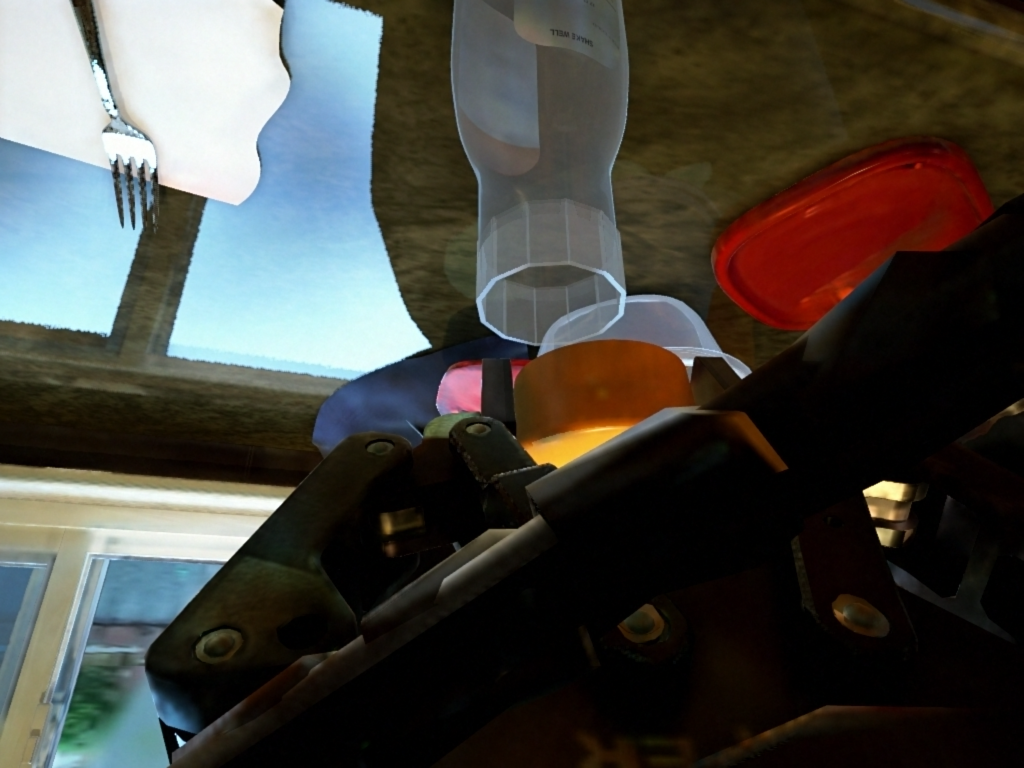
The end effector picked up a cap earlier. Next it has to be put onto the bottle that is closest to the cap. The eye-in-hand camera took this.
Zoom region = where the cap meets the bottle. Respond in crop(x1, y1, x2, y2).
crop(340, 120, 780, 560)
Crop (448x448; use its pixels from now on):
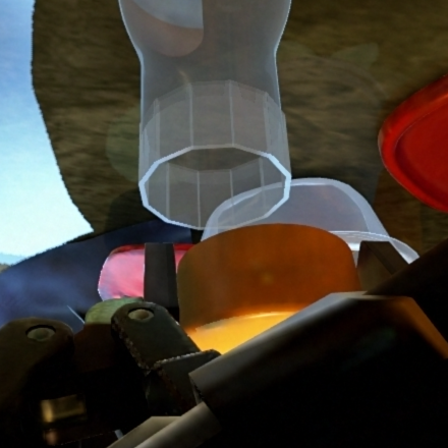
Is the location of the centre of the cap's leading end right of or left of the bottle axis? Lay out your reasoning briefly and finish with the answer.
Leading end at (263, 267), bottle at (215, 190)
Gap along the axis ≈ 21.1 mm
Pushed straight on, it lands at (258, 199)
Its miss has a component of 42.6 px right
Scale that way ≈ 3.71 px/mm
Offset = 42.6 / 3.71 = 11.5 mm
So: right
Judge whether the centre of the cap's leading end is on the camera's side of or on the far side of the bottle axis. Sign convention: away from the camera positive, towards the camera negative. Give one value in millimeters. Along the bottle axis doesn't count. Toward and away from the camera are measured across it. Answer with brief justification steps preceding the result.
Leading end at (263, 267), bottle at (215, 190)
Gap along the axis ≈ 21.1 mm
Pushed straight on, it lands at (258, 199)
Its miss has a component of 12.0 px away from the camera
Scale that way ≈ 2.05 px/mm
Offset = 12.0 / 2.05 = 5.9 mm
So: 5.9
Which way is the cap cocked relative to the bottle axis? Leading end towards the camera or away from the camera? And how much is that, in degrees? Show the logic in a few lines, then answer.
Leading end at (263, 267)
10 mm back along its center line: (267, 303)
If it were straight, that would be at (266, 302)
The difference has a component of 0.1 px away from the camera
At about 1.62 px/mm, that's 0.1 / 1.62 = 0.1 mm
Its back end leans asin(0.1 / 10) = 1° that way, so its leading end points towards the camera
So: 1° towards
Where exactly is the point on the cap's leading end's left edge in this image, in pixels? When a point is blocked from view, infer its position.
(177, 274)
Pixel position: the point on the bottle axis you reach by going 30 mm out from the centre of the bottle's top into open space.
(219, 291)
